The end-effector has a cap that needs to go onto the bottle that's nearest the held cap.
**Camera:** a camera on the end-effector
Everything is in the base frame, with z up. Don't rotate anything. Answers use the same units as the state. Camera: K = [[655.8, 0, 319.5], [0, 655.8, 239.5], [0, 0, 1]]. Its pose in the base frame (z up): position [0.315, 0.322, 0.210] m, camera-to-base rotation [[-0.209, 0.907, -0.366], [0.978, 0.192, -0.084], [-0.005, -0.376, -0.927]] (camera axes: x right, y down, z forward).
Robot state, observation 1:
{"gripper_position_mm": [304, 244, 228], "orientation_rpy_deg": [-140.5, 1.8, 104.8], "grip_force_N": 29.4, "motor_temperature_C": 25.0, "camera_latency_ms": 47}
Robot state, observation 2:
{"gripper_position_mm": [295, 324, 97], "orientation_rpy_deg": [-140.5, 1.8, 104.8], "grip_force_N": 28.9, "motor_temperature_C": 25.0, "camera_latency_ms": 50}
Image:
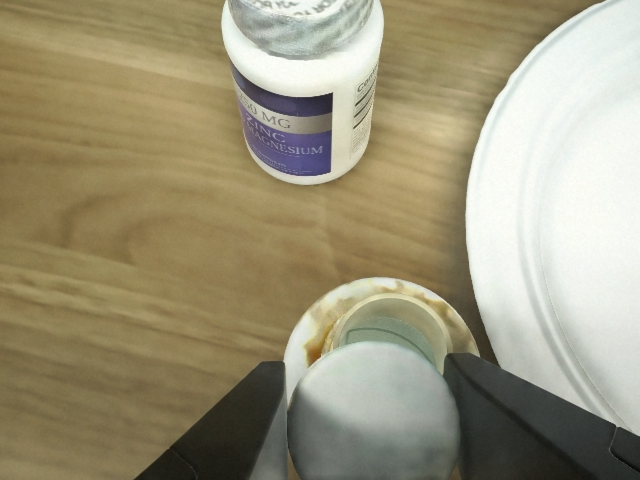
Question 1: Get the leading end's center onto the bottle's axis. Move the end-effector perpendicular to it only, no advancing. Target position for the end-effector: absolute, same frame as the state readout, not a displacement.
[281, 326, 97]
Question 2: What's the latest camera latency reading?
50 ms
